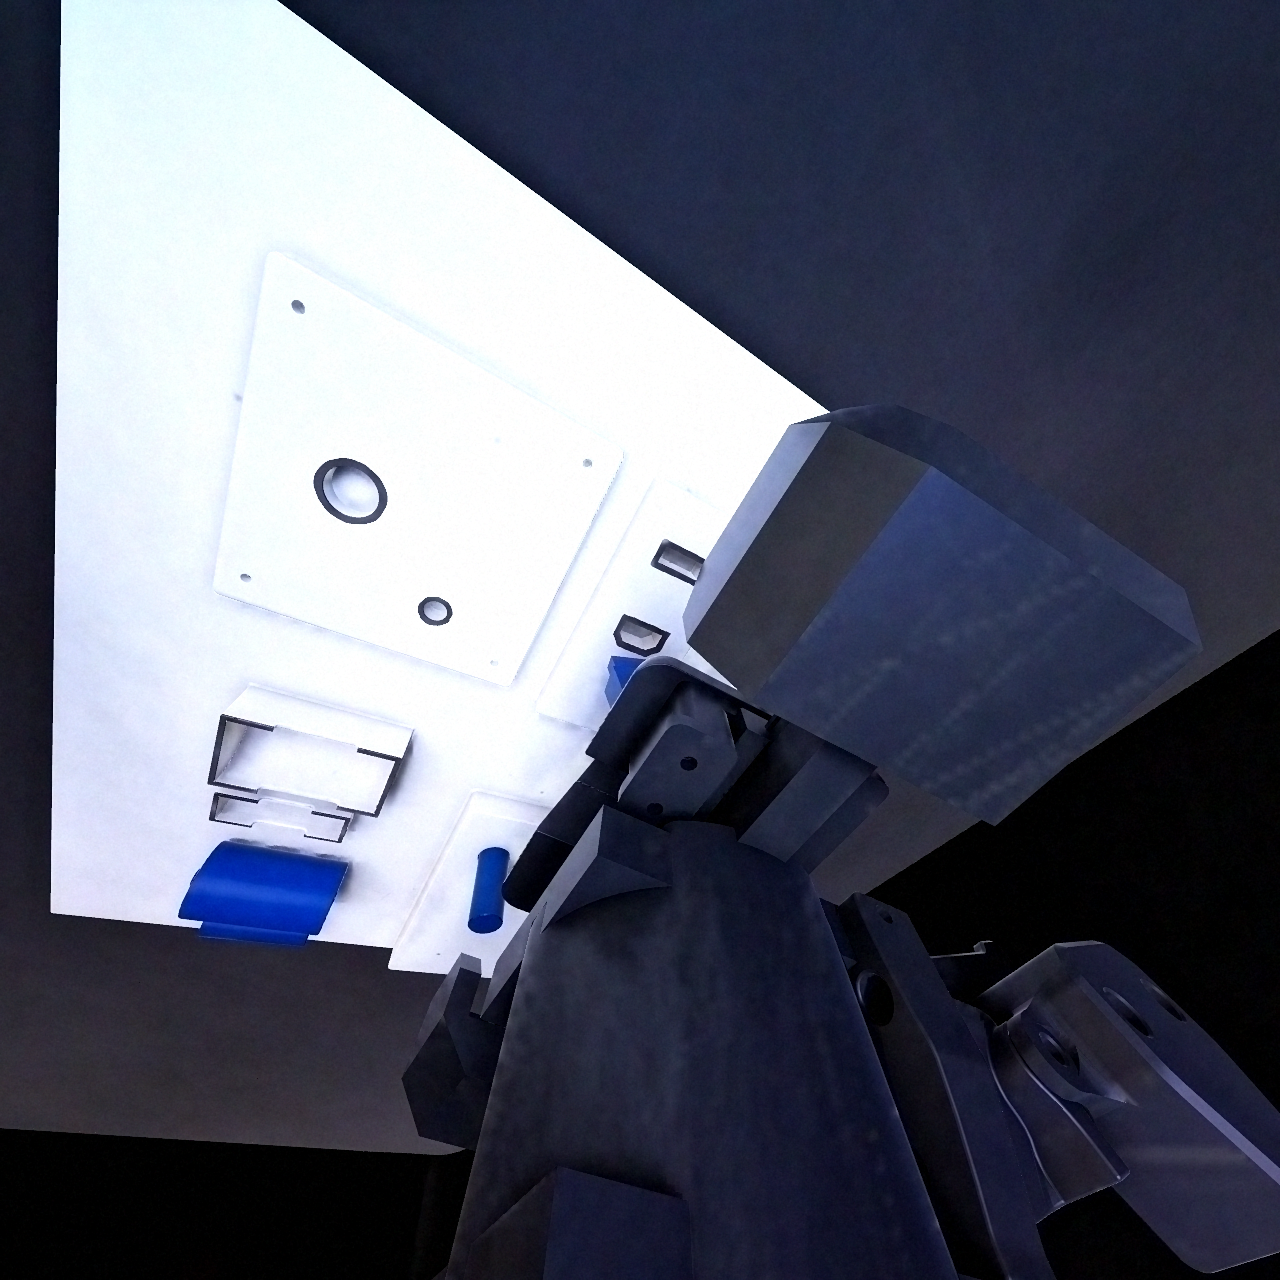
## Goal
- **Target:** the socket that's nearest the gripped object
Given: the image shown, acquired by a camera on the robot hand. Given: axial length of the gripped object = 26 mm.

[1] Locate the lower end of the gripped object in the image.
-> (628, 665)
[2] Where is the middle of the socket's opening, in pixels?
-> (639, 637)
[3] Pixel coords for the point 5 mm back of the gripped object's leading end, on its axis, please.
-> (631, 673)
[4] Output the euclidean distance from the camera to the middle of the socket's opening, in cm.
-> 20.1 cm
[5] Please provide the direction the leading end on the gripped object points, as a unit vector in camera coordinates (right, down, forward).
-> [-0.27, -0.54, 0.80]
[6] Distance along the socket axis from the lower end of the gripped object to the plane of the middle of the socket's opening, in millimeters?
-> 18 mm
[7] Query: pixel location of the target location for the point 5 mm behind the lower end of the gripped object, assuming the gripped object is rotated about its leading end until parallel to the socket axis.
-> (629, 672)
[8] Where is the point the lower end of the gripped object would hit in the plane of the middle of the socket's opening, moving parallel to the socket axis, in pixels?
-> (622, 643)
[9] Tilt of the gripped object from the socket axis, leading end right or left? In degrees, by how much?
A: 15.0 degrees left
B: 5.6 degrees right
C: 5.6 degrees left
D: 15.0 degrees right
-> C
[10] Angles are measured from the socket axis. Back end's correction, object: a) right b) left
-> b
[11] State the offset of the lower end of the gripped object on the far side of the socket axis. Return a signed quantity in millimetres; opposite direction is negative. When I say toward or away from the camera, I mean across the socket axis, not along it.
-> 0
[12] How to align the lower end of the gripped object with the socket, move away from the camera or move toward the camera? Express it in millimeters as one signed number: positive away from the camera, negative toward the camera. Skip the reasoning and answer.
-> 0
